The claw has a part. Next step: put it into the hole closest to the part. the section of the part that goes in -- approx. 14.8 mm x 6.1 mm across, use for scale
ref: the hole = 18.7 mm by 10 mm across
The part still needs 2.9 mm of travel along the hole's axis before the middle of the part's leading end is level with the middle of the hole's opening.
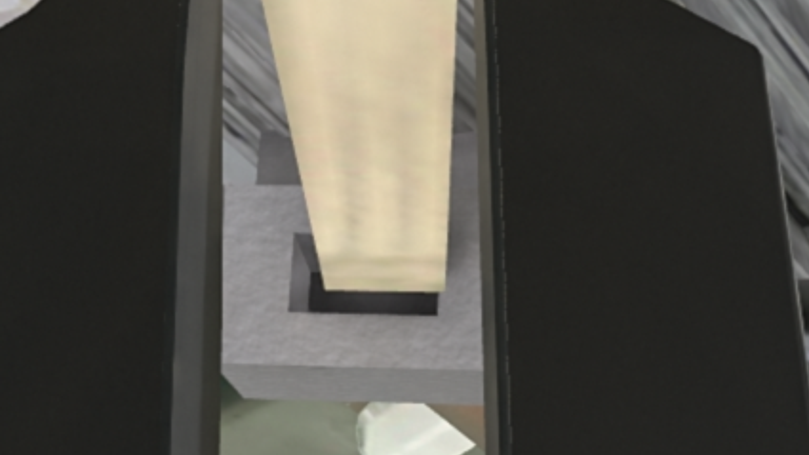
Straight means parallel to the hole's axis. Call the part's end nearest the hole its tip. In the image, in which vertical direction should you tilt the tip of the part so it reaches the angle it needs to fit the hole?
Up
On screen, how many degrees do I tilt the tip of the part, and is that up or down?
3°, up
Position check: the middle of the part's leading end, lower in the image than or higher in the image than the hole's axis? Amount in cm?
higher, 0.03 cm
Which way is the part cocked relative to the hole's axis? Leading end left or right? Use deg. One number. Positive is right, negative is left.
-1
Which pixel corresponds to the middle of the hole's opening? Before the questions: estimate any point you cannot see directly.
[365, 274]
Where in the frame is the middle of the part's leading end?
[386, 266]
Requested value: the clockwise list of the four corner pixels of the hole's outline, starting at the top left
[290, 232], [442, 235], [440, 316], [287, 312]
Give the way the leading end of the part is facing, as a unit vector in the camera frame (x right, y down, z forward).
[0.08, 0.27, 0.96]
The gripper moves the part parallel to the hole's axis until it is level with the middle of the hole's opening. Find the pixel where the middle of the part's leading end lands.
[387, 271]
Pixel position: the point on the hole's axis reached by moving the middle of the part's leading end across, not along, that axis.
[363, 270]
